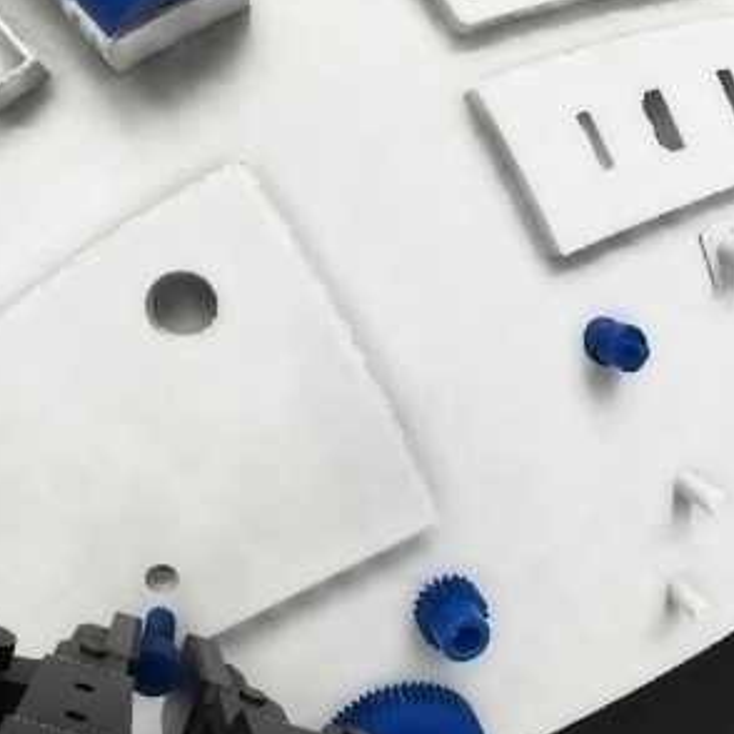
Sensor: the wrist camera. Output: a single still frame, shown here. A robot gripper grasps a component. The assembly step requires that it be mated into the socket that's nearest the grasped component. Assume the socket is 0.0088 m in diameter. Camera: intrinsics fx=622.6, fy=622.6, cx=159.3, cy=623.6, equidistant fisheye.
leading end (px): (161,620)
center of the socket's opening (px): (162,579)
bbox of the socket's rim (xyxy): [145, 565, 178, 594]
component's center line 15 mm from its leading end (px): (156,647)
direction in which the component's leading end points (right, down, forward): [0.08, -0.46, 0.89]
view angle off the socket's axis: 28°
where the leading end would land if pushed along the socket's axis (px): (163,604)
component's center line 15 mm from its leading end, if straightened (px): (155,651)

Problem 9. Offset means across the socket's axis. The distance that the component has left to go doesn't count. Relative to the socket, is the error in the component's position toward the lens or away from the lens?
Away from the lens

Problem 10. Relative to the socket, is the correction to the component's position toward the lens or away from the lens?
Toward the lens

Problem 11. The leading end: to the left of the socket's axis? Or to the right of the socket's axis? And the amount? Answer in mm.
right, 1.7 mm

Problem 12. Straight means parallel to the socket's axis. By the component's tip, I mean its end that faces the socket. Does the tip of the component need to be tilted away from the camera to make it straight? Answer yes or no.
no

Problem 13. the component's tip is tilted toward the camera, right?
no
